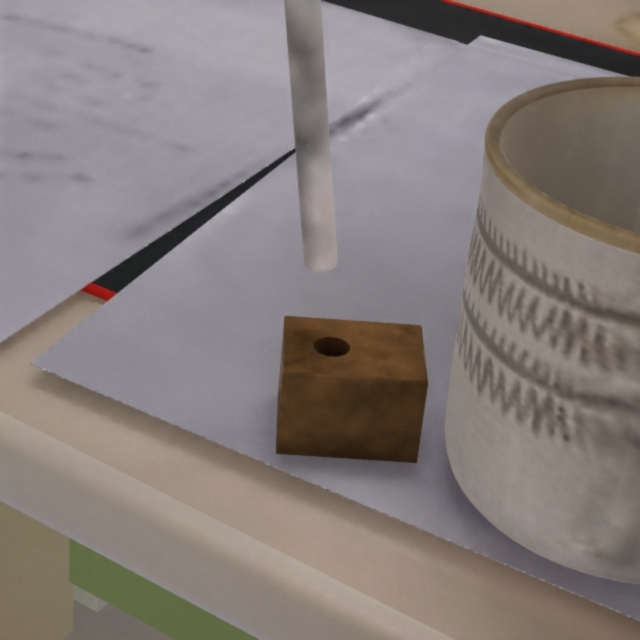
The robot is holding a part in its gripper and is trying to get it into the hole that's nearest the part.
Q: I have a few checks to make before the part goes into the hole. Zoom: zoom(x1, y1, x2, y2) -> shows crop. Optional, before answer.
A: zoom(170, 160, 420, 410)
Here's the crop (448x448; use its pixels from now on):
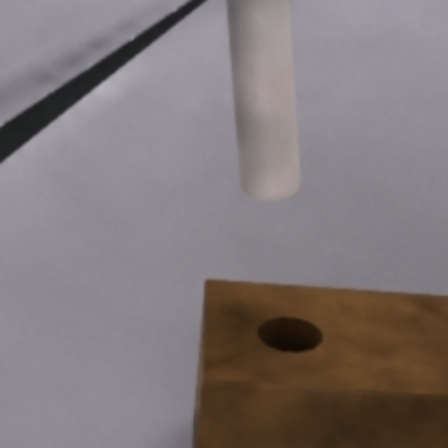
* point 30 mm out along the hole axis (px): (311,130)

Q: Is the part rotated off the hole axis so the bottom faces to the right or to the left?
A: right

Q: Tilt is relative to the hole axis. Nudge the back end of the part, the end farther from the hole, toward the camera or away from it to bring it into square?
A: Toward the camera

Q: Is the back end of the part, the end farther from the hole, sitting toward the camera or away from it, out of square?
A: Away from it

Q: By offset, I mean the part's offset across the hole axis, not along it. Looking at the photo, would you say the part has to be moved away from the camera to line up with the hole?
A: No
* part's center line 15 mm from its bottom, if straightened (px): (280,88)
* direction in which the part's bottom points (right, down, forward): [0.06, 0.88, 0.47]
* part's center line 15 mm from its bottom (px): (263,85)

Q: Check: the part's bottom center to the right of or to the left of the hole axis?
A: left
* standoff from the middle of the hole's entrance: 16.5 mm
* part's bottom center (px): (270,191)
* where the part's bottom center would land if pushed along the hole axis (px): (260,300)
